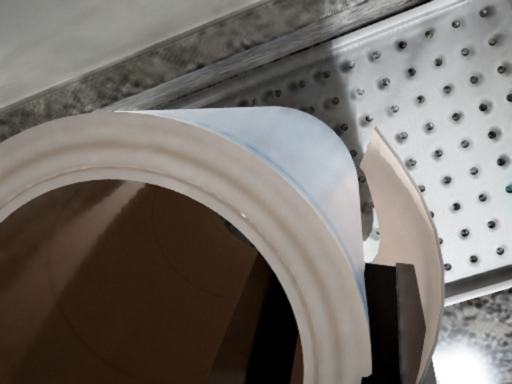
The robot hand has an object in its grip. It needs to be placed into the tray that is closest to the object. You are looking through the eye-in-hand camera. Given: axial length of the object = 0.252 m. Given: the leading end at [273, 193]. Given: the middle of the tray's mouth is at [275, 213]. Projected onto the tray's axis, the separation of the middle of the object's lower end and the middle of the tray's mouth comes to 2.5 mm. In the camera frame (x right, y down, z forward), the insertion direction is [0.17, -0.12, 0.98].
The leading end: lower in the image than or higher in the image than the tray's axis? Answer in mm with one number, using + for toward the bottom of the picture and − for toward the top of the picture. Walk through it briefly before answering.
Leading end at [273, 193], tray at [275, 213]
Gap along the axis ≈ 2.5 mm
Pushed straight in, it lands at [274, 192]
Its miss has a component of 20.3 px toward the top of the picture
Scale that way ≈ 1.58 px/mm
Offset = 20.3 / 1.58 = 12.8 mm
Final answer: -12.8

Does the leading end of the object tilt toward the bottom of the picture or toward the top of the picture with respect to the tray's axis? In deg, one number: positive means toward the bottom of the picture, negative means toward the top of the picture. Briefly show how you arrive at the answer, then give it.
Leading end at [273, 193]
50 mm back along its center line: [261, 206]
If it were straight, that would be at [261, 204]
The difference has a component of 1.2 px toward the bottom of the picture
At about 1.84 px/mm, that's 1.2 / 1.84 = 0.7 mm
Its rear end leans asin(0.7 / 50) = 1° that way, so its leading end points toward the top of the picture
Final answer: -1

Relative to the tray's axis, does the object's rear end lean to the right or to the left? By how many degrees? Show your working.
Leading end at [273, 193]
50 mm back along its center line: [261, 206]
If it were straight, that would be at [261, 204]
The difference has a component of 0.6 px to the right
At about 1.83 px/mm, that's 0.6 / 1.83 = 0.3 mm
Its rear end leans asin(0.3 / 50) = 0° that way
Final answer: 0 degrees
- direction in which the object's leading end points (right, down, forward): [0.16, -0.14, 0.98]
